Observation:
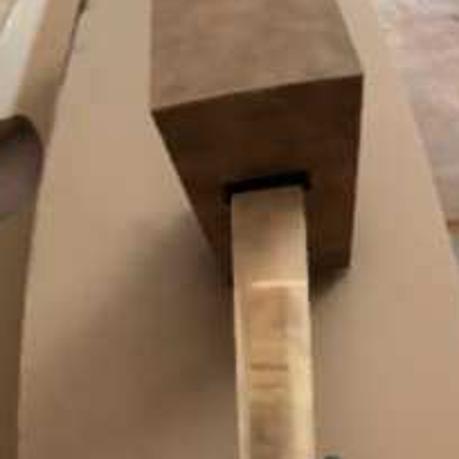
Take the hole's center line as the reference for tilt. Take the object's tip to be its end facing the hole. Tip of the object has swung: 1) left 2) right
2

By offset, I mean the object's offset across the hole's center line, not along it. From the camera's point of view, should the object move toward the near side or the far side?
Toward the far side.

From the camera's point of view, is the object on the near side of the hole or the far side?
The near side.
